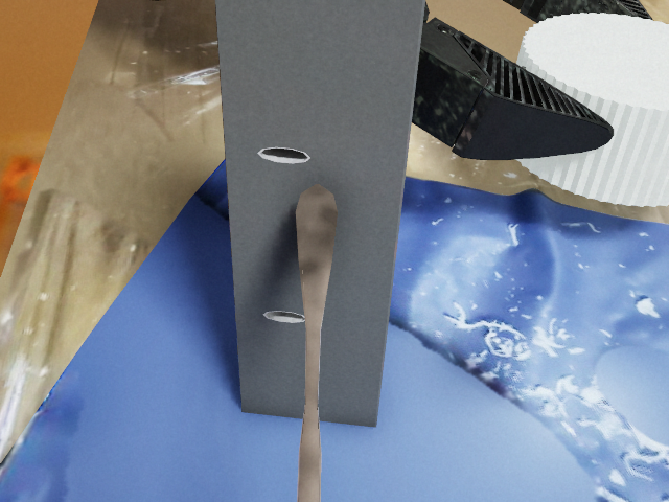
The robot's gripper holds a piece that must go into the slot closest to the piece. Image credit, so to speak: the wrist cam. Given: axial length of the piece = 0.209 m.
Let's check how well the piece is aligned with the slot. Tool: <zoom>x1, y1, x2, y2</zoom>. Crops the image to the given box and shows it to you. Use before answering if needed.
<zoom>260, 110, 460, 310</zoom>
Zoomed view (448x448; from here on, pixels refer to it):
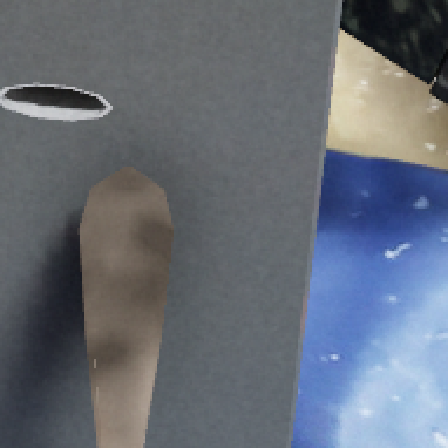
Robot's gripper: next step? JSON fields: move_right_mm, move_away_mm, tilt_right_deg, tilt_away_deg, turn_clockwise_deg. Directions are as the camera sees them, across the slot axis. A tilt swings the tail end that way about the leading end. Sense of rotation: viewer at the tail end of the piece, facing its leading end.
{"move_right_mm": -9.3, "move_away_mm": -3.7, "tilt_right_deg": -8, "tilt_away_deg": -6, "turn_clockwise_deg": 0}
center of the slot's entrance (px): (53, 102)
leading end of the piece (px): (127, 169)
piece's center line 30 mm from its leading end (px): (123, 387)
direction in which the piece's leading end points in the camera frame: [0.00, -0.74, 0.68]
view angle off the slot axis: 34 degrees
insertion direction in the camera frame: [0.11, -0.63, 0.77]
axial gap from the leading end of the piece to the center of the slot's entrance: 0.0029 m
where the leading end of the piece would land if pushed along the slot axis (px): (131, 153)
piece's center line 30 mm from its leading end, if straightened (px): (86, 354)
